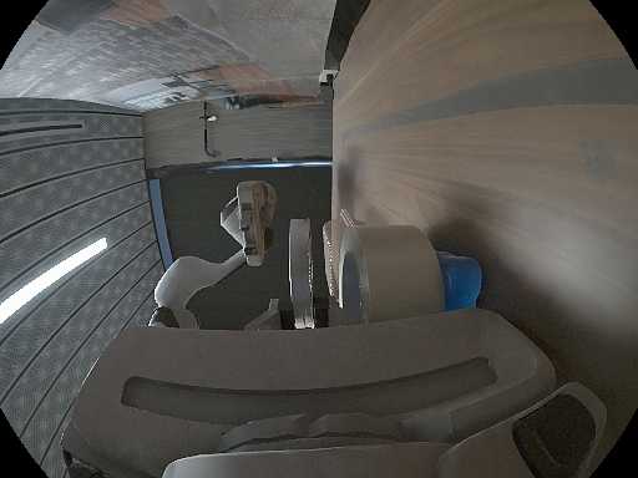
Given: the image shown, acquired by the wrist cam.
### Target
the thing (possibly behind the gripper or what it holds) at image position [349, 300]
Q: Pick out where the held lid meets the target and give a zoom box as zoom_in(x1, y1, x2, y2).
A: zoom_in(150, 120, 470, 440)
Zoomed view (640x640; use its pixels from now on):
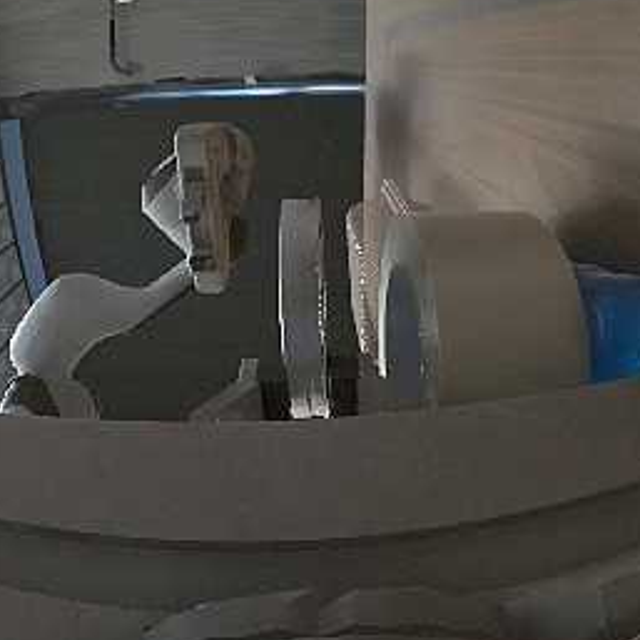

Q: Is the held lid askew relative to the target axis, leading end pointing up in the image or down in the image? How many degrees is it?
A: 1.1° up

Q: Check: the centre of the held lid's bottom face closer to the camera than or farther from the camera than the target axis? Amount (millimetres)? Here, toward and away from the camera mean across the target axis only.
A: Hard to tell from this view: probably between 14.0 mm closer and 7.0 mm farther. A closer look or another angle would help.
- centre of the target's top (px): (399, 361)
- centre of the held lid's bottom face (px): (323, 307)
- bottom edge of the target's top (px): (403, 503)
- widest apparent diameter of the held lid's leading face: 224 px
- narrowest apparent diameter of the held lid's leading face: 9 px
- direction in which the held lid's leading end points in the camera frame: [1.00, -0.04, 0.07]
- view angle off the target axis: 79.7°
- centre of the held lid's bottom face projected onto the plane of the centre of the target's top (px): (396, 304)
